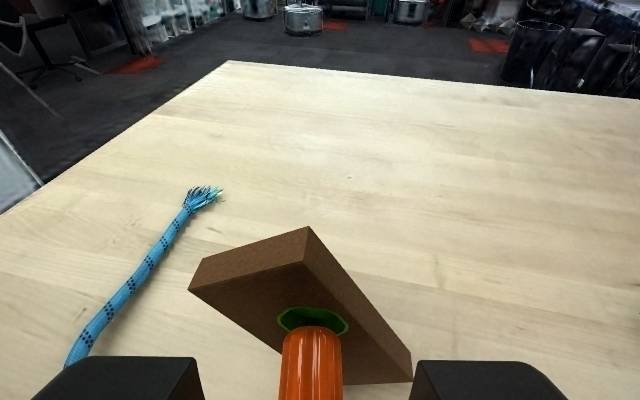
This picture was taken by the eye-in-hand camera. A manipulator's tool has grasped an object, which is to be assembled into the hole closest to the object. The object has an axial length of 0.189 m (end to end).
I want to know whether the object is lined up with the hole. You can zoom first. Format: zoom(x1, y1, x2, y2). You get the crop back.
zoom(260, 260, 390, 390)
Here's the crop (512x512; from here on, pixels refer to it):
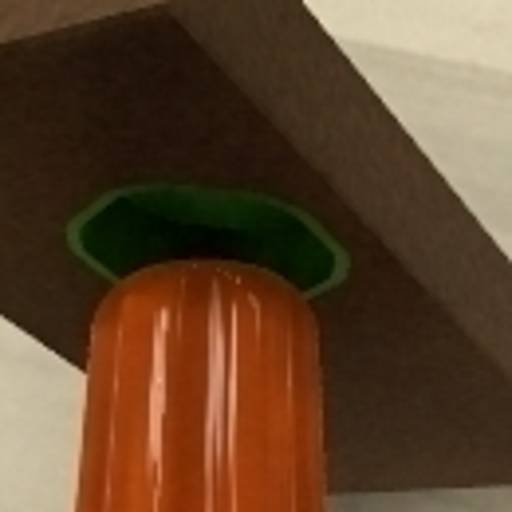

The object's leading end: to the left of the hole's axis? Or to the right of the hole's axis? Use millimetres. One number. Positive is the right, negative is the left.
0.5

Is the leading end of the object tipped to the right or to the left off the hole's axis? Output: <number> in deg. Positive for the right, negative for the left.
-6

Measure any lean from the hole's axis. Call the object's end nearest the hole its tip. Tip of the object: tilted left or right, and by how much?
Left by 6°
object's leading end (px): (206, 288)
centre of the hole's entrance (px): (206, 252)
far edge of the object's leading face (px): (201, 324)
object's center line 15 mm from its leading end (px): (202, 412)
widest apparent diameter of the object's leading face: 187 px
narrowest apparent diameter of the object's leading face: 74 px
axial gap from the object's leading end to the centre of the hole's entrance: 3.2 mm
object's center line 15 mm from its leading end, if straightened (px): (191, 411)
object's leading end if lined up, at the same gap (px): (203, 276)
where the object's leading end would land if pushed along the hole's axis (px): (209, 264)
